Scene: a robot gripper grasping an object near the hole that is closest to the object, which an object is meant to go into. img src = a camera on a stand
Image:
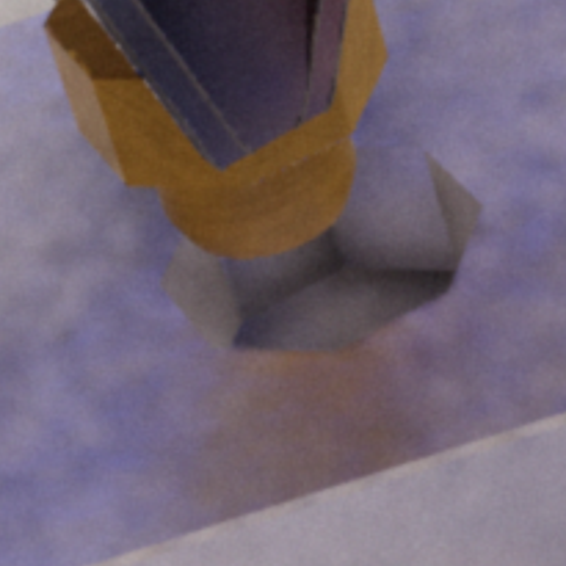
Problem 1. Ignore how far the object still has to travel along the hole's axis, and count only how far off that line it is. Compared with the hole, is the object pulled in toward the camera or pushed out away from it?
Pushed out
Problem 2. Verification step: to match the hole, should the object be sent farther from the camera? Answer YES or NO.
NO
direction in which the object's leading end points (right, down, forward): [0.30, 0.79, 0.54]
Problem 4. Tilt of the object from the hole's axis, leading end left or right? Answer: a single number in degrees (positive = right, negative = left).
-1.1
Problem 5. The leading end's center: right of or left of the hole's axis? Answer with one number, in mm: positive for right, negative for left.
-3.0
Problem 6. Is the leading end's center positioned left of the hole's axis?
yes
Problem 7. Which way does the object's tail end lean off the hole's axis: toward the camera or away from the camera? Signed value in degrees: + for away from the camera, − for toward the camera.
0.6
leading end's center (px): (266, 205)
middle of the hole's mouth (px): (319, 245)
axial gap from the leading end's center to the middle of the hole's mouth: 0.4 mm
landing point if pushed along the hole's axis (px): (268, 209)
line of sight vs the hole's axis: 52.1°
